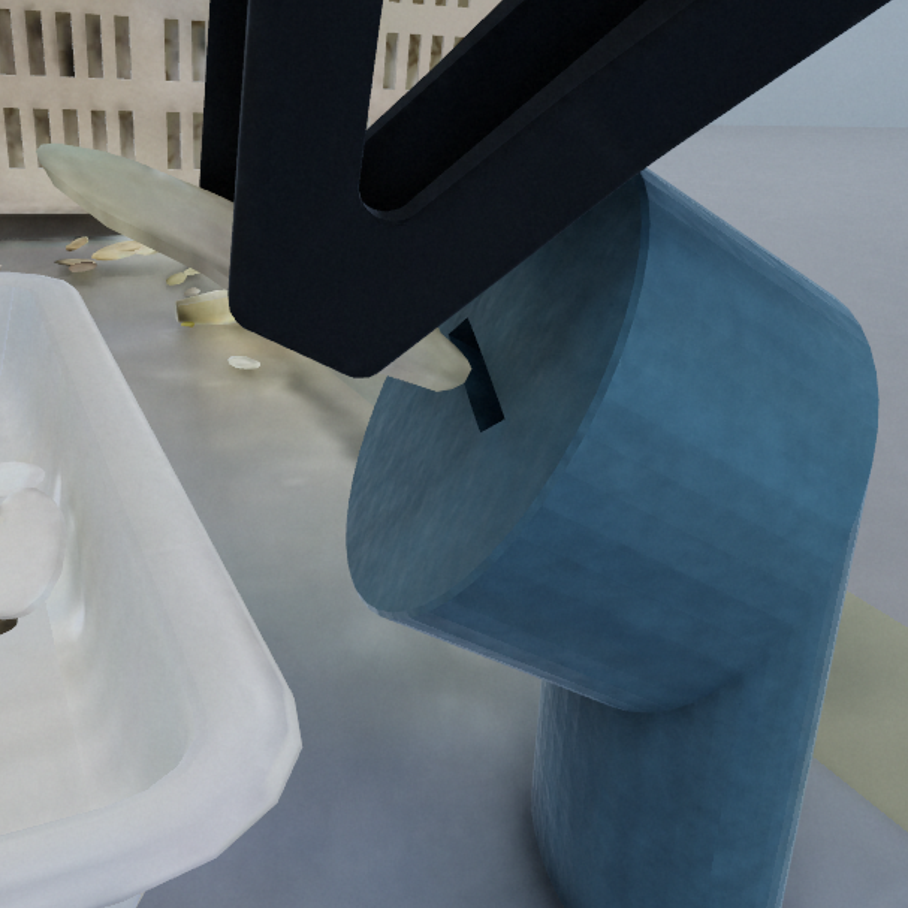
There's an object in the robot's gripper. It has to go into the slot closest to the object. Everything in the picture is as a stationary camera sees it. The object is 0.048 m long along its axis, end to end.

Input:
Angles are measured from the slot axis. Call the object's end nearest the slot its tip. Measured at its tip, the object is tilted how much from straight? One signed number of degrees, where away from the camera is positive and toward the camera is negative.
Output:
+5°
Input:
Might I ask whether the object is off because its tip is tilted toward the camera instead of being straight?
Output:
No
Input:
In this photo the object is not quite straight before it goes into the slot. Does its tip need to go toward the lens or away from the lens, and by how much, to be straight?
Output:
Toward the lens, 5°
